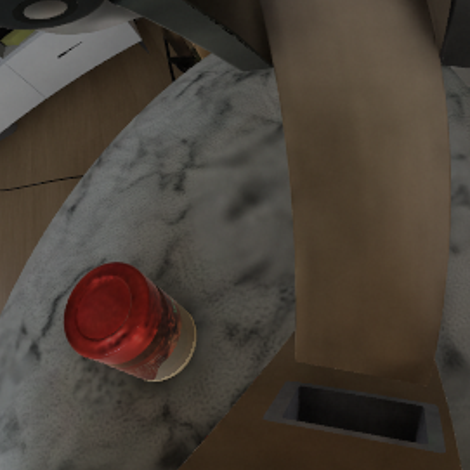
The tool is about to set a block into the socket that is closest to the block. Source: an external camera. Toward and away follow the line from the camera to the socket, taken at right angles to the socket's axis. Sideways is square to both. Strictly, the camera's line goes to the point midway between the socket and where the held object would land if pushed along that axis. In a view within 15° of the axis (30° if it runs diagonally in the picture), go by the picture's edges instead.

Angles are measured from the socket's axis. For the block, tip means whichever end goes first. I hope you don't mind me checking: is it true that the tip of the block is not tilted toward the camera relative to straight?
Yes

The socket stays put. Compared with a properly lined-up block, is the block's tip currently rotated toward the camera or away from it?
The tip is rotated 8° away from the camera.

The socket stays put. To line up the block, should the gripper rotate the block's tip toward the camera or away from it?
Rotate the tip 8° toward the camera.

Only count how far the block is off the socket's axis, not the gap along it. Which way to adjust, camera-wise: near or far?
Near.
